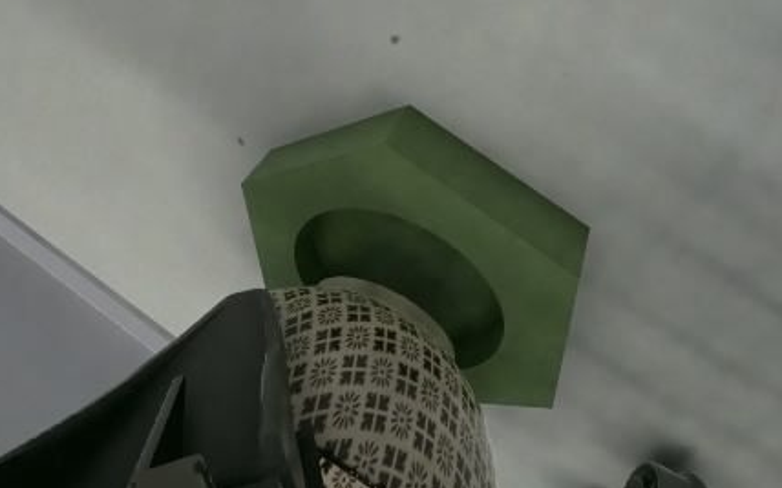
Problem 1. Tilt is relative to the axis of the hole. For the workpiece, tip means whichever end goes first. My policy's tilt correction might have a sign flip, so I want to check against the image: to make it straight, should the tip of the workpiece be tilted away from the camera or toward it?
The tip should be tilted away from the camera.

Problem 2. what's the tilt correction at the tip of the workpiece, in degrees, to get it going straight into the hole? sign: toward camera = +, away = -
-6°

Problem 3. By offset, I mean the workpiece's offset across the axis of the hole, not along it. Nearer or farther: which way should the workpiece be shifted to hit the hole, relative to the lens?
Nearer
